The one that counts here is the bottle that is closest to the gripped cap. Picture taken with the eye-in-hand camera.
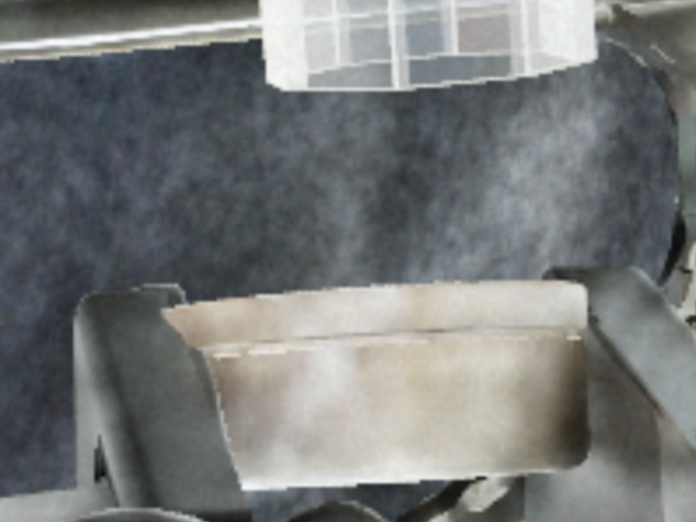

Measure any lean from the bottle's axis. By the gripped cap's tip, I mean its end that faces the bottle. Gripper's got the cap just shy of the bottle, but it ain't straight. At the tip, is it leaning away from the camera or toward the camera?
Away

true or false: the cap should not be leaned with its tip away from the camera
true

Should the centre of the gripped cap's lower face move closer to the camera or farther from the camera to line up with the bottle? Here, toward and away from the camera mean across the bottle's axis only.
farther

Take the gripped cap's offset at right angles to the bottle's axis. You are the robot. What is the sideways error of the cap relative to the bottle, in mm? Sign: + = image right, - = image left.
-5.2 mm

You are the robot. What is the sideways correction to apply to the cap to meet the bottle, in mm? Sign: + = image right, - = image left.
+5.2 mm
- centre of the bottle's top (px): (428, 70)
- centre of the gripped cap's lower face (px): (367, 300)
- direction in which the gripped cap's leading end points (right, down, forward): [-0.06, -1.00, 0.08]
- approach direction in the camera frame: [-0.10, -0.98, -0.17]

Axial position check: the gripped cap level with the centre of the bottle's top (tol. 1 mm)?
no
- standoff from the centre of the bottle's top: 13.7 mm
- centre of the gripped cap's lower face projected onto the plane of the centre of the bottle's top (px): (352, 96)
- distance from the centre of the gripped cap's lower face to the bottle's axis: 13.9 mm
